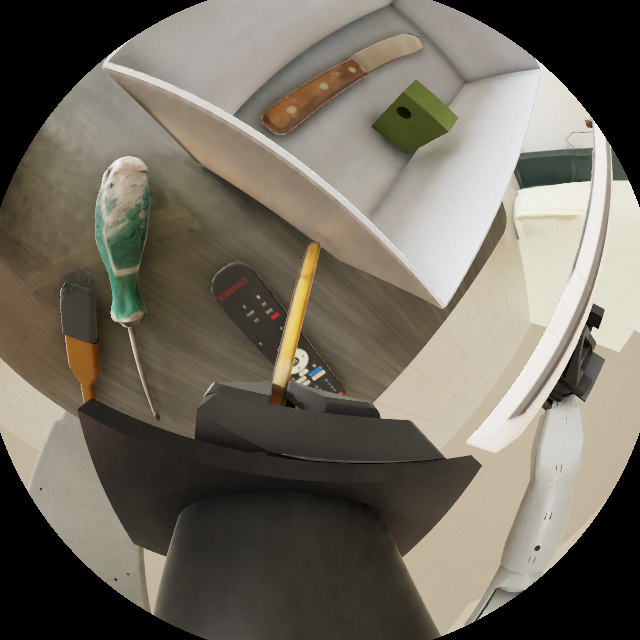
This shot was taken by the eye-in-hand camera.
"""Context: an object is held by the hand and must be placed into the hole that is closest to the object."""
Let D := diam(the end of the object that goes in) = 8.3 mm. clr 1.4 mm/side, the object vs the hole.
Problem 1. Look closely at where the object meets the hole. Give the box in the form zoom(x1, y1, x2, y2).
zoom(230, 50, 480, 300)
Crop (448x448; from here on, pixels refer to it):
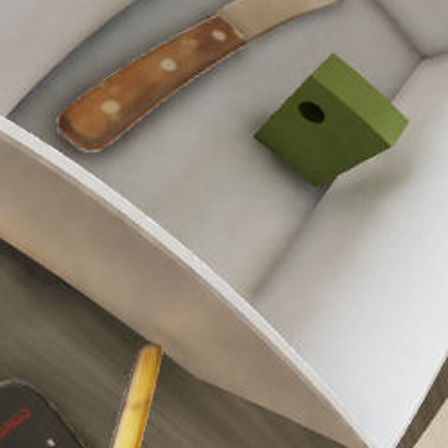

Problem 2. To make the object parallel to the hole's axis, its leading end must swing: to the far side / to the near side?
Near side

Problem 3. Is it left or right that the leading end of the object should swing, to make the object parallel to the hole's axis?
Right

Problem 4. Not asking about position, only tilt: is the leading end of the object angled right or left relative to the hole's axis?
Left

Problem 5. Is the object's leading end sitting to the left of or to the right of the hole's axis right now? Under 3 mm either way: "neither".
Right

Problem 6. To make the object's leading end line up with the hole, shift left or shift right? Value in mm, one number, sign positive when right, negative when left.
-3.7

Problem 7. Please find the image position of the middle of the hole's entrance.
(311, 112)

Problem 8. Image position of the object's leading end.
(152, 344)

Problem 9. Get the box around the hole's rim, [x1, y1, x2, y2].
[298, 101, 325, 123]

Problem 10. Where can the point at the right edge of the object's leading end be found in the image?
(163, 347)

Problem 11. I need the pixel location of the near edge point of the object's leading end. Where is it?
(153, 341)

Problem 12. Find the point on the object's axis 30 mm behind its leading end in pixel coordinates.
(127, 436)

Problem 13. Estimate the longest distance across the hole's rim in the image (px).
29 px

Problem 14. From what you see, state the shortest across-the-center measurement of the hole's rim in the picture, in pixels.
17 px

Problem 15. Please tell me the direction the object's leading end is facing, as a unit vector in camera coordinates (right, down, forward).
[0.25, -0.96, -0.11]

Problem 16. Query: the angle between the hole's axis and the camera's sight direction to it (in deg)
47 deg

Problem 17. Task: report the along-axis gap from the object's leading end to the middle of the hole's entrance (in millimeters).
112.7 mm

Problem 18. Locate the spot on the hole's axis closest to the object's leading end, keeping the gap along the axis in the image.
(142, 337)

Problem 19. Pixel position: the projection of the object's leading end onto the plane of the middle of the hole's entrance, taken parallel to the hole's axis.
(319, 118)

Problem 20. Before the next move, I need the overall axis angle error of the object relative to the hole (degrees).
19 deg
